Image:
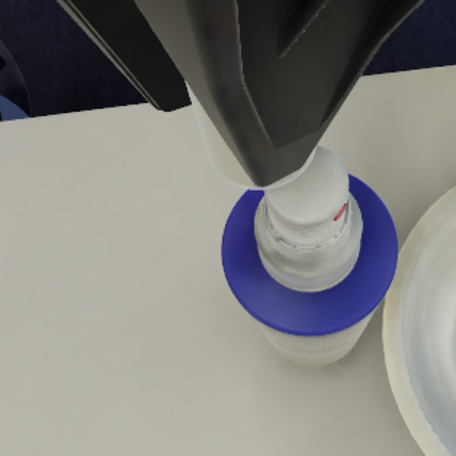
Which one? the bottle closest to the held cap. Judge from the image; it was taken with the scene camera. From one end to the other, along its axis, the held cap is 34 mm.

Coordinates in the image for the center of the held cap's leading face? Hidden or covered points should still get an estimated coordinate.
[261, 141]
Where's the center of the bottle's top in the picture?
[305, 181]
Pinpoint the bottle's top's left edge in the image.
[262, 188]
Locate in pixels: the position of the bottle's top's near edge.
[312, 222]
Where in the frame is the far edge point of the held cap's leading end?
[254, 97]
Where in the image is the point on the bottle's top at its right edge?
[349, 174]
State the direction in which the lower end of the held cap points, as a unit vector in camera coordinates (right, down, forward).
[0.04, 0.42, 0.91]
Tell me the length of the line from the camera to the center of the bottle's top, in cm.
11.6 cm
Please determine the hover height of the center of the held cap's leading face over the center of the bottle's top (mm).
2.7 mm
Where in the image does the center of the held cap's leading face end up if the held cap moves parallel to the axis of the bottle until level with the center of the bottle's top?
[262, 147]
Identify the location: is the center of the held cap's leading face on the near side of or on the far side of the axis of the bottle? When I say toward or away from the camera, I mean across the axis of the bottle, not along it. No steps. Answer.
far side
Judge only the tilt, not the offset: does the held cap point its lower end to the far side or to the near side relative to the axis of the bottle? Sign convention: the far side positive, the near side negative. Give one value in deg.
-8
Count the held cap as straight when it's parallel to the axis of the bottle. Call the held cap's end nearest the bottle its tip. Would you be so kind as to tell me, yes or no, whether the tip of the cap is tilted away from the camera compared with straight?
No
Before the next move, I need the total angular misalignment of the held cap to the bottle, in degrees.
8°
